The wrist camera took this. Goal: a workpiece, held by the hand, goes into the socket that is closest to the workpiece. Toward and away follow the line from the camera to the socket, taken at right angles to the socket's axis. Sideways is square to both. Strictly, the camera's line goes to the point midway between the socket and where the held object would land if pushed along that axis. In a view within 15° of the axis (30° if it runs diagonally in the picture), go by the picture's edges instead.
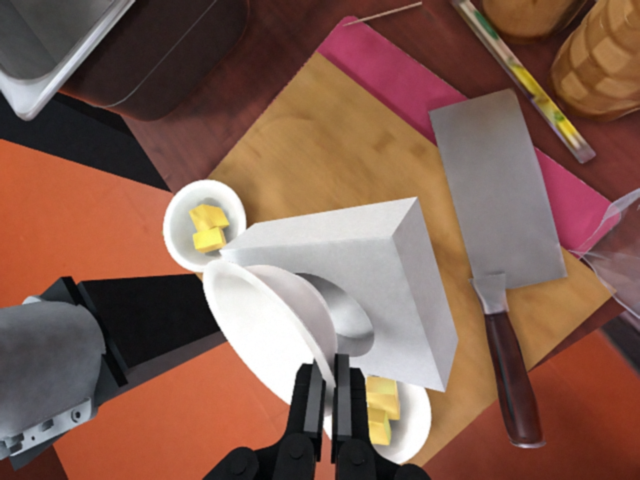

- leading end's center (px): (304, 303)
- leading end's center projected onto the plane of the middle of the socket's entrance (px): (315, 289)
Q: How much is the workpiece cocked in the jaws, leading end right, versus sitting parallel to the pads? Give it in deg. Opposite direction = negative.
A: 34
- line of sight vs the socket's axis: 58°
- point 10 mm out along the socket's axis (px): (314, 328)
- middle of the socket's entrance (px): (322, 317)
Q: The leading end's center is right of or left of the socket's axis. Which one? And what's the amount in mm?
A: left, 14 mm
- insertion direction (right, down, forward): [0.51, -0.53, 0.68]
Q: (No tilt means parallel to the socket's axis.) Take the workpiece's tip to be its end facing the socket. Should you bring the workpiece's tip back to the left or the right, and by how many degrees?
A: The left, 8°
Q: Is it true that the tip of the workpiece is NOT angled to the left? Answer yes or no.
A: yes
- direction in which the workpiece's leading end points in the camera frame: [0.63, -0.46, 0.62]
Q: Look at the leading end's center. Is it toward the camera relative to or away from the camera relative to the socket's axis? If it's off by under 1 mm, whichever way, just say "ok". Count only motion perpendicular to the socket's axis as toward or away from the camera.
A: toward
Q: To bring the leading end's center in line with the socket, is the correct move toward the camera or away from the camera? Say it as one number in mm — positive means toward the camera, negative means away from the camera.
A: -19
